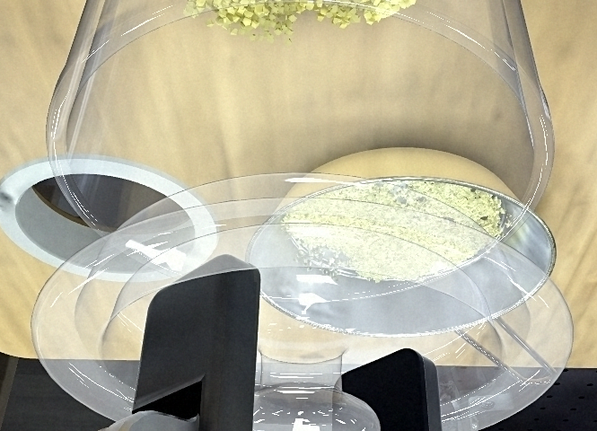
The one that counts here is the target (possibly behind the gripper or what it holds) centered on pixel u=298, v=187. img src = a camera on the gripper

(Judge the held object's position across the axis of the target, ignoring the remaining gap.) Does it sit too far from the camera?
Yes.

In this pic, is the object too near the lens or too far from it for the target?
Too far

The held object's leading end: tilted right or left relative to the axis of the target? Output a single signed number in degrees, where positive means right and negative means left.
-1

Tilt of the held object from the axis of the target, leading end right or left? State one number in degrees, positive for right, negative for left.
-1

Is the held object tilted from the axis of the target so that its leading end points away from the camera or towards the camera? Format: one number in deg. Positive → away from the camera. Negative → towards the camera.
1

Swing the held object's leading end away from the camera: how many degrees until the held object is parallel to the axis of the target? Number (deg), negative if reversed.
-1
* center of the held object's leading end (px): (302, 294)
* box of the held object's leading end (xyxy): [97, 166, 510, 377]
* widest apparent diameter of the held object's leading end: 413 px
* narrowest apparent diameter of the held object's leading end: 211 px
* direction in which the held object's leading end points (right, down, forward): [0.01, -0.81, 0.58]
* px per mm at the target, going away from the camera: 3.4
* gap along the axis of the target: 11.5 mm
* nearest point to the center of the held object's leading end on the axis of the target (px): (296, 243)
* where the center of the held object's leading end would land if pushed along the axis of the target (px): (304, 241)
